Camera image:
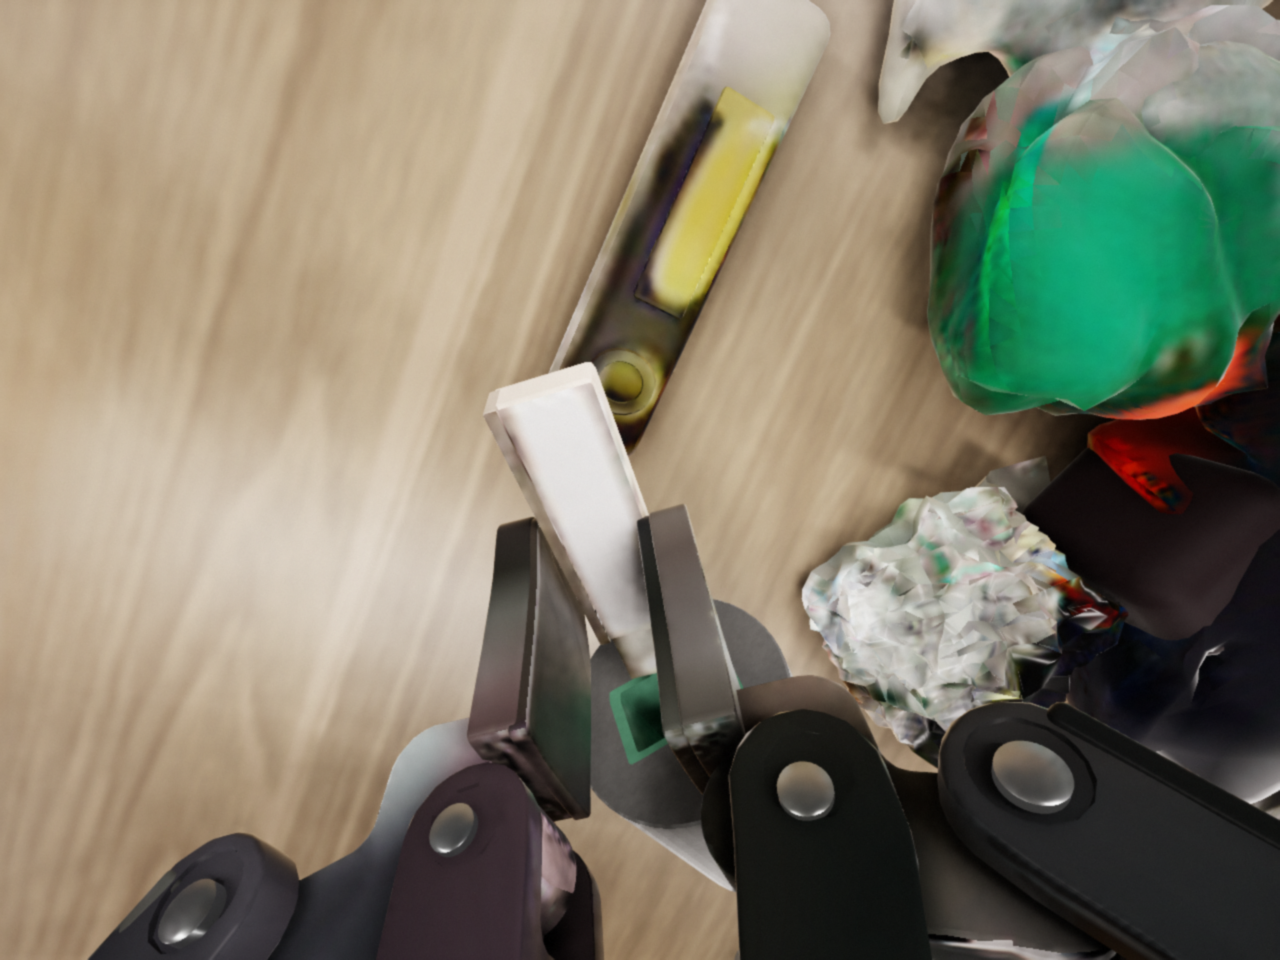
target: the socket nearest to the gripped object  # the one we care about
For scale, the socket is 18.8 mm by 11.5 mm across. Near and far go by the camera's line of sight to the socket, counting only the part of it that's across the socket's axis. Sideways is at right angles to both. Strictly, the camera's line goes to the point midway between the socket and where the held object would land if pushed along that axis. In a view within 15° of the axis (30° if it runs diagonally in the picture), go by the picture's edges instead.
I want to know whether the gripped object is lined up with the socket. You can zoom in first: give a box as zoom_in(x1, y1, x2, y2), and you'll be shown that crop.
zoom_in(400, 380, 830, 810)
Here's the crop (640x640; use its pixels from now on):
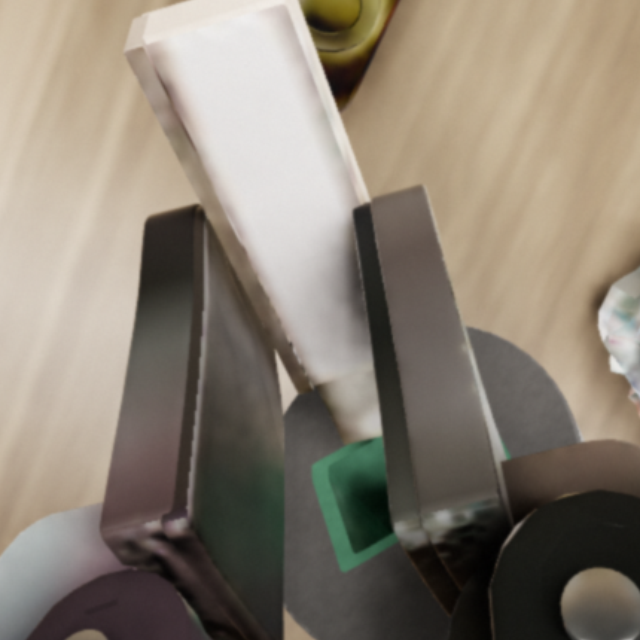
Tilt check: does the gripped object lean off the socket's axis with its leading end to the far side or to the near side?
Near side
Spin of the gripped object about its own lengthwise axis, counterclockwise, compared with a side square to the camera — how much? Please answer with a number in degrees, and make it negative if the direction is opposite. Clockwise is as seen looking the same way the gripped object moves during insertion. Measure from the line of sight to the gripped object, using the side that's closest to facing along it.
-13
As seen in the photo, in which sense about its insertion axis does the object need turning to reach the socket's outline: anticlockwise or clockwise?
anticlockwise
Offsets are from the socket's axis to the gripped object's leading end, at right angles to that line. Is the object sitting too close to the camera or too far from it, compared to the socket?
Too far
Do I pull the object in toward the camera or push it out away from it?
Pull it in toward the camera, 6.3 mm.
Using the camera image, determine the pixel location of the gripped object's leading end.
[387, 420]
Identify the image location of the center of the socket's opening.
[408, 471]
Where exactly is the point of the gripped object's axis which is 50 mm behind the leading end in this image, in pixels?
[243, 85]
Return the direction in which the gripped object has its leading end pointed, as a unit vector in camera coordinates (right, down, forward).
[0.28, 0.78, 0.57]
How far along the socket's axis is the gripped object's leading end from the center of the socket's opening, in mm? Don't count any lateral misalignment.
1.2 mm
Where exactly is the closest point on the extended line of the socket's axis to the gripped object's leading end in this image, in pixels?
[405, 466]
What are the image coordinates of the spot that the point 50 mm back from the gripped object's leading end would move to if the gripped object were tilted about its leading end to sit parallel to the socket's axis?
[183, 153]
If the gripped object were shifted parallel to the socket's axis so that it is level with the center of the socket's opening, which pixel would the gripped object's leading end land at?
[391, 424]
